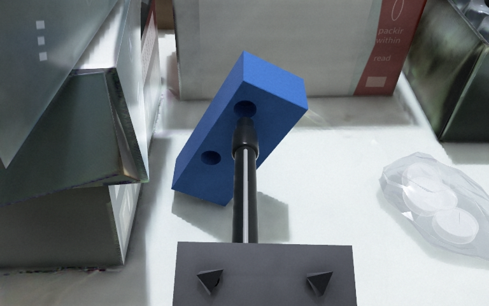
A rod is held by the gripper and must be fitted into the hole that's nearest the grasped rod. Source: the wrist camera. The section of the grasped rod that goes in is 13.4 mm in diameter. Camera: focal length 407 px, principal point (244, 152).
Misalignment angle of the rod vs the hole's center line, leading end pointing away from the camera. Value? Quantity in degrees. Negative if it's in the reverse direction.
12

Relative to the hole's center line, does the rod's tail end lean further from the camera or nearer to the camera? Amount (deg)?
nearer, 12 deg

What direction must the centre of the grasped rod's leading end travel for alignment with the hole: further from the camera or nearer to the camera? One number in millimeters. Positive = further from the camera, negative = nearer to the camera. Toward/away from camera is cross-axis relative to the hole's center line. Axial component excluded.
-6.4

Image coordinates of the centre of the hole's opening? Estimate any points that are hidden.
(245, 109)

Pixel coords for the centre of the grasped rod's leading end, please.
(245, 124)

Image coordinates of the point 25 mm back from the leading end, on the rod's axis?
(245, 142)

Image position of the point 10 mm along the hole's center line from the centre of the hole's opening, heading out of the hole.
(245, 118)

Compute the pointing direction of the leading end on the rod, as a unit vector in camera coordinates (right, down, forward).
[0.00, -0.56, 0.83]

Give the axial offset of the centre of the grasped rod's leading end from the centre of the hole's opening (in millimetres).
8.5 mm

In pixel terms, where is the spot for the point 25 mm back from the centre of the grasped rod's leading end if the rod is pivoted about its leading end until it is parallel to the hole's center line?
(245, 148)

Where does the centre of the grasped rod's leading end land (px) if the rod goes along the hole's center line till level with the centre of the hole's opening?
(245, 116)
